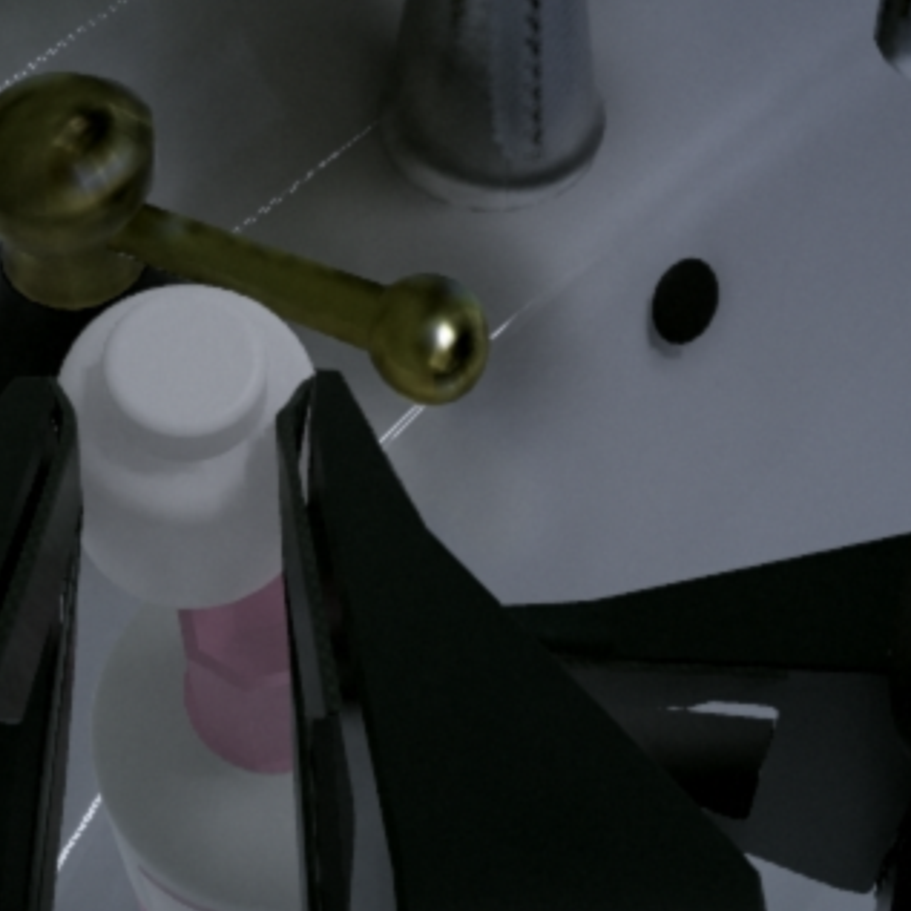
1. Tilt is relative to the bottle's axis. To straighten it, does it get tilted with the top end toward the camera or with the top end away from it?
Top away

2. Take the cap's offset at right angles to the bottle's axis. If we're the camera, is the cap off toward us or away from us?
away from us

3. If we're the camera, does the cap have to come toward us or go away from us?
toward us

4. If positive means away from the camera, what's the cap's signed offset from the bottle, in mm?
+8.3 mm

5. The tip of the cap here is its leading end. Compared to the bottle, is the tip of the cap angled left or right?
Left.

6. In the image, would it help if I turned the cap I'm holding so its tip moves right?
Yes

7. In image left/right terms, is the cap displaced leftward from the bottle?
Yes
